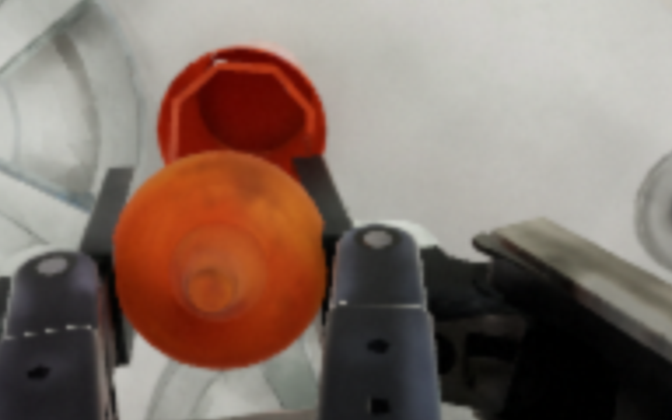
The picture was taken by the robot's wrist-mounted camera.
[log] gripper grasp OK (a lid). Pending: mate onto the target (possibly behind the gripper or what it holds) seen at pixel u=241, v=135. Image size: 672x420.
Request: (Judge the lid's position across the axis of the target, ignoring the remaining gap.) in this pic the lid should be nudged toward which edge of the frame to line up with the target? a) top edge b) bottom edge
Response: a

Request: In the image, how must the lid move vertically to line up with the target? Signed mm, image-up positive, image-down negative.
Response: +17 mm

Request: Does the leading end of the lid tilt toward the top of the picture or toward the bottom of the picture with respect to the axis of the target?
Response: Down

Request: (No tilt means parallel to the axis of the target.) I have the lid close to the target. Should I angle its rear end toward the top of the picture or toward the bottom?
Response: Bottom

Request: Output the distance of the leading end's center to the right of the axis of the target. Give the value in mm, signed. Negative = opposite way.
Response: -4

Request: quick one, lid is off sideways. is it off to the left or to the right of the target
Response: to the left
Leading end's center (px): [220, 260]
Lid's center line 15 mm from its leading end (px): [221, 273]
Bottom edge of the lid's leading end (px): [221, 368]
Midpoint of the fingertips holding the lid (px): [219, 207]
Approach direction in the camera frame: [-0.03, -0.19, 0.98]
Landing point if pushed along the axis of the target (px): [221, 219]
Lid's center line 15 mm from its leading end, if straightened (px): [220, 291]
